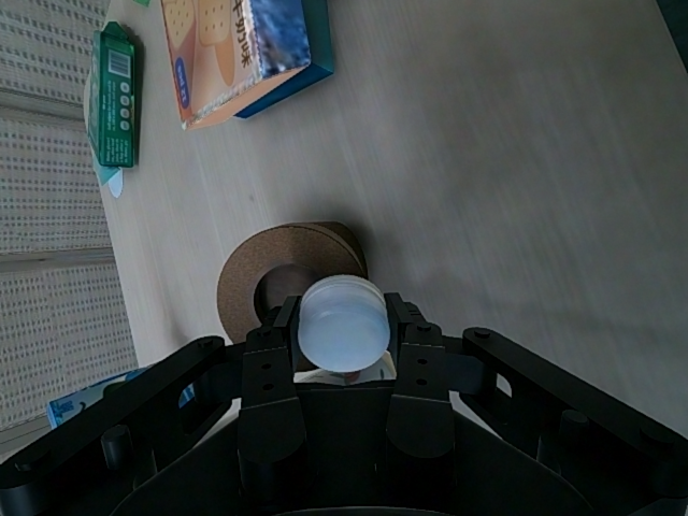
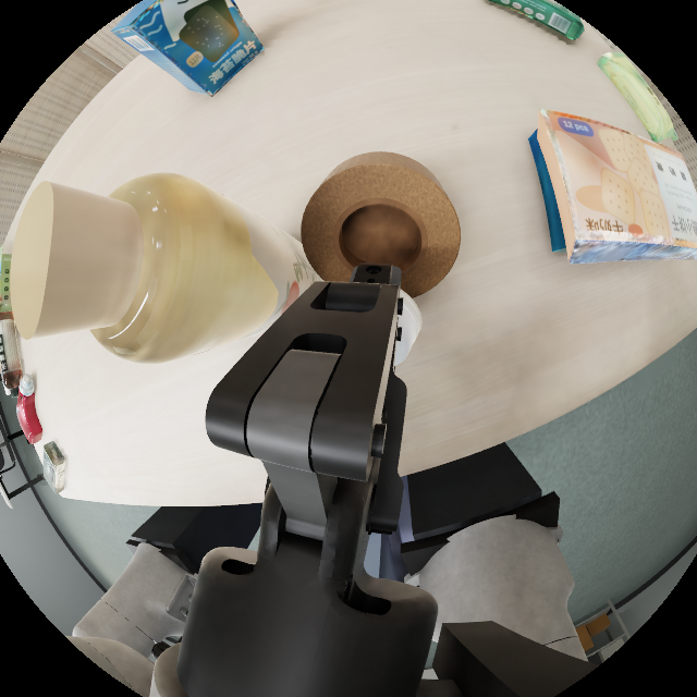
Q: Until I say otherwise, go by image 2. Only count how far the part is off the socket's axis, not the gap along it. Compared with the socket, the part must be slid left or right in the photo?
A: Left
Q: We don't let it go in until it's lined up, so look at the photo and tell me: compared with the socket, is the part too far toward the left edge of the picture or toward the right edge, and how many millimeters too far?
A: Toward the right edge, 3.9 mm
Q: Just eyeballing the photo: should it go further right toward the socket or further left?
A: It should go further left.
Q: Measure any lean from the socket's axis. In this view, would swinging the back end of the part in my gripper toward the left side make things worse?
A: Yes
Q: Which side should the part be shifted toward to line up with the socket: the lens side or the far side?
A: the lens side
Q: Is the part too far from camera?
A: Yes
